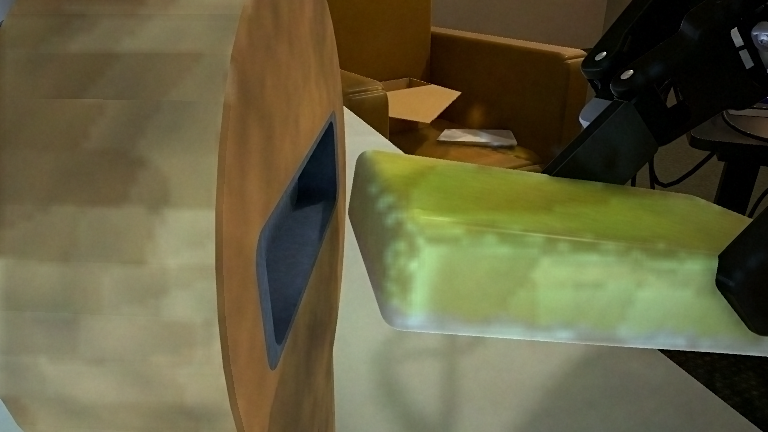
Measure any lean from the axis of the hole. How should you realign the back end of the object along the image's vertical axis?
Tilt it up
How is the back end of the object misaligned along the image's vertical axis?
Tilted down
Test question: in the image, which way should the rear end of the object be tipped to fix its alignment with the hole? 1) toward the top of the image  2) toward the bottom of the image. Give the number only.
1
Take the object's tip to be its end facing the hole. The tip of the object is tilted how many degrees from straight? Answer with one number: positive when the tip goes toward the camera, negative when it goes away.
+17°
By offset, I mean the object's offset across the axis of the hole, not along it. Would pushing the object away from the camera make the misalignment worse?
Yes
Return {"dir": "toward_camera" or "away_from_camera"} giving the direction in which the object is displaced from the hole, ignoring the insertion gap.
{"dir": "away_from_camera"}
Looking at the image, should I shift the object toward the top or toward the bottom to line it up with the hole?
Shift it toward the top of the image.
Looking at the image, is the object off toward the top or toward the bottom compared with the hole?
It's off toward the bottom of the image.
